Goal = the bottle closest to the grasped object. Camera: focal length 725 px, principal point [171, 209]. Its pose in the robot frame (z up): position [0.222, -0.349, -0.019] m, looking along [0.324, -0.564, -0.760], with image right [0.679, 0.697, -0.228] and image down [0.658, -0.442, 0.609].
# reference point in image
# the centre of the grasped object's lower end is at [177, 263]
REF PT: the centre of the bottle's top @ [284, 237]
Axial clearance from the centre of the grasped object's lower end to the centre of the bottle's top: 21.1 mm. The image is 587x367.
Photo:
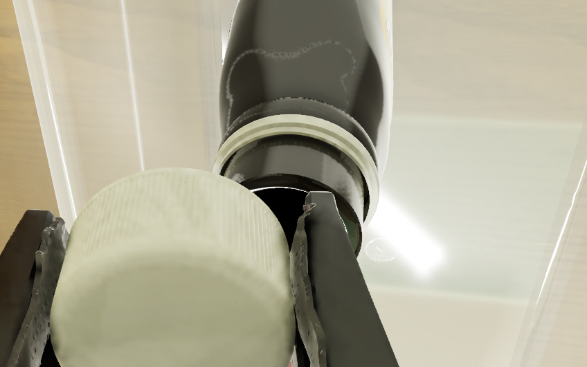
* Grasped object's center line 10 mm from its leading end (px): [173, 312]
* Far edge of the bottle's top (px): [268, 289]
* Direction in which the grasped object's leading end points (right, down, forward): [0.05, -0.54, 0.84]
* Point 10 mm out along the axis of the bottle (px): [277, 279]
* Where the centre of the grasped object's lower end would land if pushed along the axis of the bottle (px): [207, 172]
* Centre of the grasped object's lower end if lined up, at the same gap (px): [267, 334]

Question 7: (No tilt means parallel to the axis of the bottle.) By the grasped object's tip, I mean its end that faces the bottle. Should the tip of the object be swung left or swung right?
It should be swung right.

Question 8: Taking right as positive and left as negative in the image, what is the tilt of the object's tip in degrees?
-9°

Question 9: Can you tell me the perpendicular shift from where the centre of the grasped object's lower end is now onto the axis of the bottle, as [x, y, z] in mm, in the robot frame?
[16.7, 1.8, 0.0]

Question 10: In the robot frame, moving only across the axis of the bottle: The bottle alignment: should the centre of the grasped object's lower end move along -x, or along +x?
+x

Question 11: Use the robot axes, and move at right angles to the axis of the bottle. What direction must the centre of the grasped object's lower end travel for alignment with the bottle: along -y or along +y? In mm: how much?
2 mm +y

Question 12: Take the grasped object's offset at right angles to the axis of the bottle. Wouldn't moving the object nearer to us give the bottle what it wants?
No

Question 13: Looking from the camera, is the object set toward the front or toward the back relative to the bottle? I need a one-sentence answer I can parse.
It is set toward the front.

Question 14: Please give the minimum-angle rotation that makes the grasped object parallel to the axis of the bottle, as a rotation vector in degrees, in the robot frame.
[11, -3, 0]

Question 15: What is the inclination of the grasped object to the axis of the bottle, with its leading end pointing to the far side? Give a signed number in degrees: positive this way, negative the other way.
+7

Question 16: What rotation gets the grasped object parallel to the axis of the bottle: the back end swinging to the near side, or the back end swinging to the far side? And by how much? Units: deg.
7° to the far side
